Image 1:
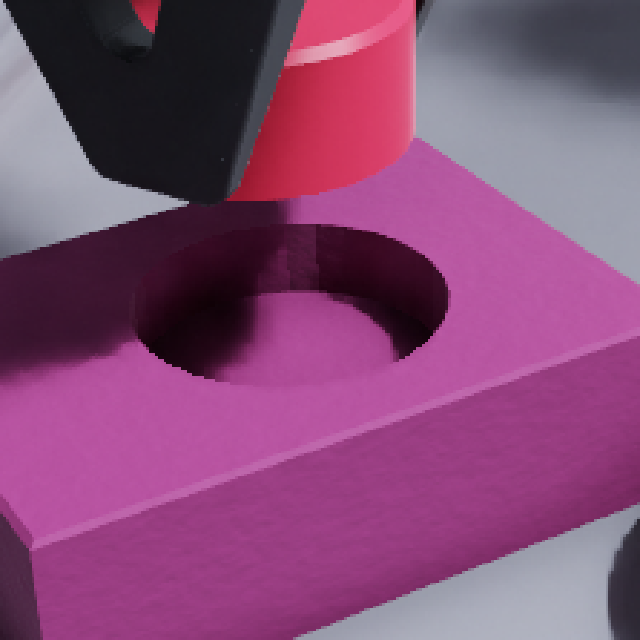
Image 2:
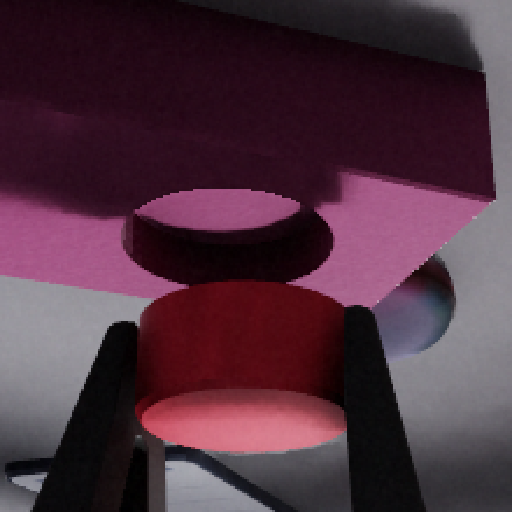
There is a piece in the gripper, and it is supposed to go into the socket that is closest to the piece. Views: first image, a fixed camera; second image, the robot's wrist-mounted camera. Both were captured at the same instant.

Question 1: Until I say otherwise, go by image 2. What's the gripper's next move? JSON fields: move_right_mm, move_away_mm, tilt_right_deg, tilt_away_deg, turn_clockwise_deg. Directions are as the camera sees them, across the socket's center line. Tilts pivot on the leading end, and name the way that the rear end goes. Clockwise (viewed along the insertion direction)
{"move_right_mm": -3.0, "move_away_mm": 5.3, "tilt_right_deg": -1, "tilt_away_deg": 0, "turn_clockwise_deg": 0}
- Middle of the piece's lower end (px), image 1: (261, 131)
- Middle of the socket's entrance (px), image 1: (288, 299)
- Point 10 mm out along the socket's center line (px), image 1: (283, 210)
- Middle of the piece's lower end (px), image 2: (246, 327)
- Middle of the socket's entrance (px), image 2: (227, 244)
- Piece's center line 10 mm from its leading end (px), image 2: (246, 395)
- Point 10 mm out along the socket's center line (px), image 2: (225, 304)
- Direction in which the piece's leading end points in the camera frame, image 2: [0.00, -0.93, 0.36]
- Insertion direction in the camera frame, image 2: [0.01, -0.93, 0.36]
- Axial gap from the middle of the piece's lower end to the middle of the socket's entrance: 16 mm
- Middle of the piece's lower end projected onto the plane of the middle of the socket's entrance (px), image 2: (248, 227)
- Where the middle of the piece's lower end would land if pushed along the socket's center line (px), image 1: (270, 271)
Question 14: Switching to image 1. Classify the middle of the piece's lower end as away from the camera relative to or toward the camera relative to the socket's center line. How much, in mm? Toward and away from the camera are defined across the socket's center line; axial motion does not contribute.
6 mm away
